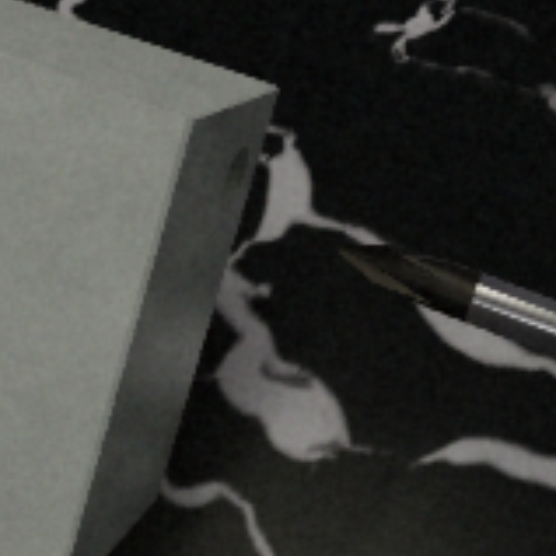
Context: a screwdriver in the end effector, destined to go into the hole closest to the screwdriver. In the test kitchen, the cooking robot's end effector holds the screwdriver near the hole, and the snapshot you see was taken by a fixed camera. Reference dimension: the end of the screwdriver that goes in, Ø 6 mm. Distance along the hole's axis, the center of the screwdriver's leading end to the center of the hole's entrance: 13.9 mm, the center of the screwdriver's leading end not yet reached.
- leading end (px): [341, 248]
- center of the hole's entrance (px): [234, 179]
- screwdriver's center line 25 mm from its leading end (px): [551, 327]
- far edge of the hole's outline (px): [241, 182]
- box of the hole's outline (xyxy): [219, 145, 248, 214]
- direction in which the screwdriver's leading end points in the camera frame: [-0.91, -0.34, 0.25]
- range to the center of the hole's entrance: 14.5 cm
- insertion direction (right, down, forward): [-0.91, -0.33, 0.24]
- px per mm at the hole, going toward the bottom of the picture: 8.7
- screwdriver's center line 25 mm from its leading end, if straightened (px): [551, 325]
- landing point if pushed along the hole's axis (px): [232, 208]
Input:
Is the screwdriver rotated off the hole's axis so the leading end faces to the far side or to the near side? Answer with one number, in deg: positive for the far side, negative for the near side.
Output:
1
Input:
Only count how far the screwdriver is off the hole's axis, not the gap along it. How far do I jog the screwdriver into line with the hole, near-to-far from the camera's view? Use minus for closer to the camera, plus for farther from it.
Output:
-4.2 mm
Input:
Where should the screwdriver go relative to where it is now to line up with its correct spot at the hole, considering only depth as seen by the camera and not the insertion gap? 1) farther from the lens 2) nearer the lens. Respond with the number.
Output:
2
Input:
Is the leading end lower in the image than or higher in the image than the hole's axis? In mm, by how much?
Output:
lower, 3.2 mm
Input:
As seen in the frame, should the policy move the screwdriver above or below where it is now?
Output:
Above
